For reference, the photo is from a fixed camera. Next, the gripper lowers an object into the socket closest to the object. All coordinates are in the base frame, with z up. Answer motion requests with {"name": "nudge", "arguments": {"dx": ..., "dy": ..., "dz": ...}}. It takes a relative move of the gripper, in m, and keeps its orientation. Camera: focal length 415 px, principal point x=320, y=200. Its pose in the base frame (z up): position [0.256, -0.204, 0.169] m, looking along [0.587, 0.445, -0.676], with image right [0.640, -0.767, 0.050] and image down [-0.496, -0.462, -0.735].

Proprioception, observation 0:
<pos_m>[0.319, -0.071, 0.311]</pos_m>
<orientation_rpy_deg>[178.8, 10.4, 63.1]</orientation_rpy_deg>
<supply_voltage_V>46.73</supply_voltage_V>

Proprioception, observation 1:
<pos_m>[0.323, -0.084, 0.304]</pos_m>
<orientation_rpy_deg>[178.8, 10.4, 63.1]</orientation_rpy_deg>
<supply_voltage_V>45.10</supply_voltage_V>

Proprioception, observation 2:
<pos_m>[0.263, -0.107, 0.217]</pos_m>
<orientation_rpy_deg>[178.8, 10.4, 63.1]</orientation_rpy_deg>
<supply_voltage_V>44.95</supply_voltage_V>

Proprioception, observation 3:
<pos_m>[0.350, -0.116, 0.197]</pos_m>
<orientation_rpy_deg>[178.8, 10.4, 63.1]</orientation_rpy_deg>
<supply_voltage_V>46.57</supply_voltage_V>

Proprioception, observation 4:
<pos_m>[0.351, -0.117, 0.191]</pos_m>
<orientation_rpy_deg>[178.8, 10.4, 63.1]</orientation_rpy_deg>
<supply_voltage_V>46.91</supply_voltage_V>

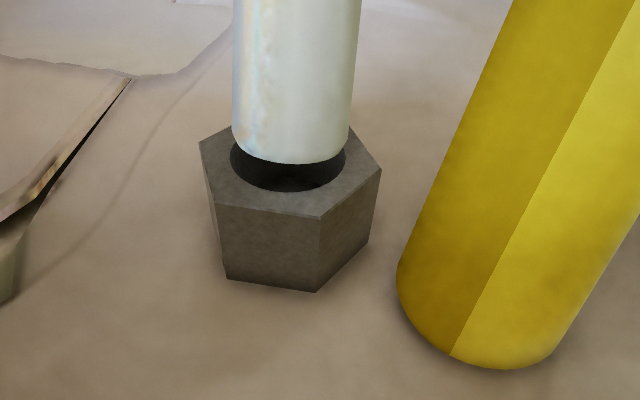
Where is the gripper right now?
[0.351, -0.117, 0.191]
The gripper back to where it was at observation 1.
{"name": "nudge", "arguments": {"dx": -0.028, "dy": 0.033, "dz": 0.113}}
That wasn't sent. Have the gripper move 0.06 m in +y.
{"name": "nudge", "arguments": {"dx": 0.000, "dy": 0.060, "dz": 0.000}}
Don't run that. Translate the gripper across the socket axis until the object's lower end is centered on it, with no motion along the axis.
{"name": "nudge", "arguments": {"dx": -0.001, "dy": 0.000, "dz": 0.000}}
